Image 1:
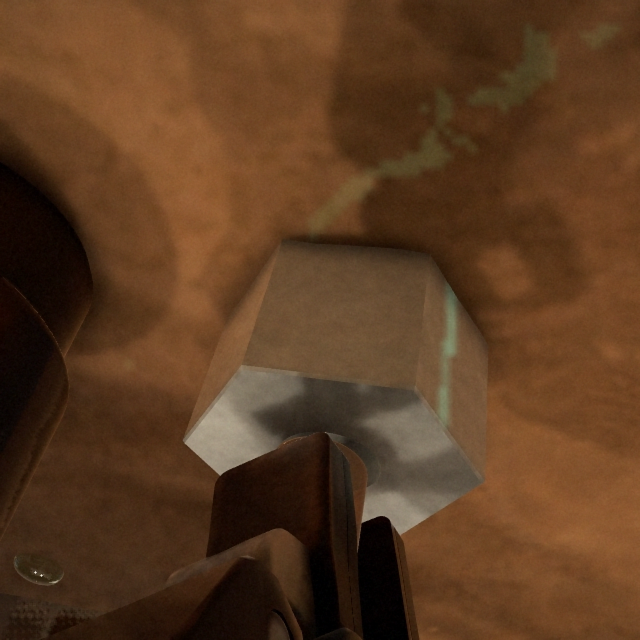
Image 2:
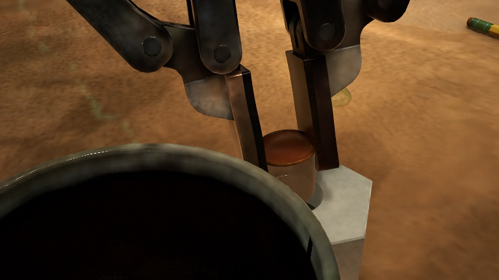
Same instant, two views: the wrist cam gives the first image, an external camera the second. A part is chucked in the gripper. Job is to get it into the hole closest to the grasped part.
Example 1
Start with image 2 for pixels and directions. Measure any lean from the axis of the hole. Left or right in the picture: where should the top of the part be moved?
Right

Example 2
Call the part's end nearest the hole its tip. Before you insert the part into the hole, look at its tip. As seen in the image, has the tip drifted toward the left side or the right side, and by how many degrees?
The right side, 6.0 degrees

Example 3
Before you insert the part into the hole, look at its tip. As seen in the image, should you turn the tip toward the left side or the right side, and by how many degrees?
The left side, 6.0 degrees

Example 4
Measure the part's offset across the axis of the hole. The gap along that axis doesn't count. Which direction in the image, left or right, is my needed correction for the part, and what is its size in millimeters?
Right, 2 mm

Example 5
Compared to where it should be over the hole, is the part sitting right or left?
left

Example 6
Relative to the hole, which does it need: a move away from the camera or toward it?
away

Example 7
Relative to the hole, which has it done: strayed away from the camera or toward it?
toward

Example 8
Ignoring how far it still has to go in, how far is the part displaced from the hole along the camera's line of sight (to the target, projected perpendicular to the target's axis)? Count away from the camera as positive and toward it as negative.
-1 mm
